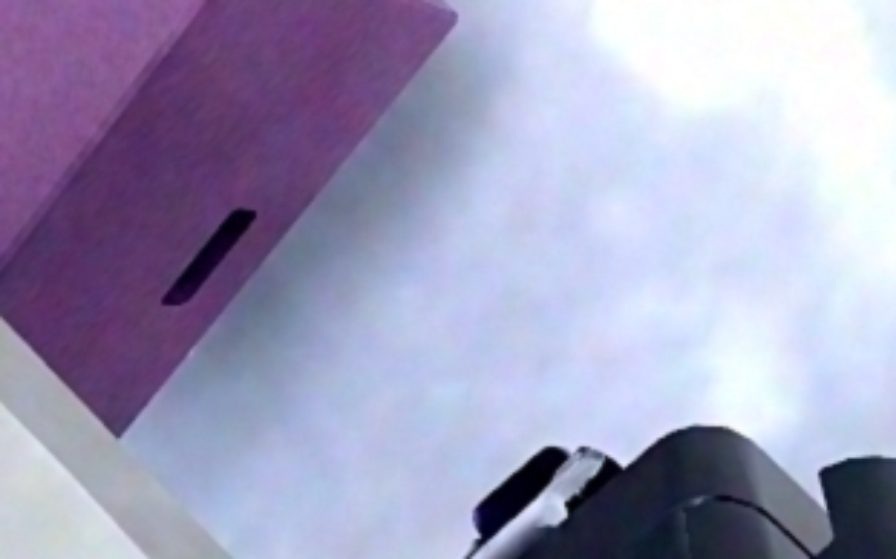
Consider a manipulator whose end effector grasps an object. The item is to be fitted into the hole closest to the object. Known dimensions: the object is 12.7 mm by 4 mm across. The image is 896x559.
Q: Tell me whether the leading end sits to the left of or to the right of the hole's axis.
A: right

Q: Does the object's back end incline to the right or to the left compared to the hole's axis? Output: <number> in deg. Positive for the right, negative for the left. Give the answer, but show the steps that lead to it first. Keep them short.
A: Leading end at [515, 476]
10 mm back along its center line: [568, 554]
If it were straight, that would be at [581, 546]
The difference has a component of 15.3 px to the left
At about 9.88 px/mm, that's 15.3 / 9.88 = 1.5 mm
Its back end leans asin(1.5 / 10) = 9° that way, so its leading end points to the right
So: -9

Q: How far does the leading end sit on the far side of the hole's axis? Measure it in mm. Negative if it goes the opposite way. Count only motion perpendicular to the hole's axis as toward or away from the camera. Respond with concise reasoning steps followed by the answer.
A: Leading end at [515, 476], hole at [209, 257]
Gap along the axis ≈ 44.7 mm
Pushed straight in, it lands at [237, 184]
Its miss has a component of 34.1 px nearer to the camera
Scale that way ≈ 3.85 px/mm
Offset = 34.1 / 3.85 = 8.9 mm
So: -8.9
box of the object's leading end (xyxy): [462, 437, 567, 514]
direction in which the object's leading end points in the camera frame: [-0.54, -0.78, 0.31]
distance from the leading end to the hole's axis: 11.8 mm
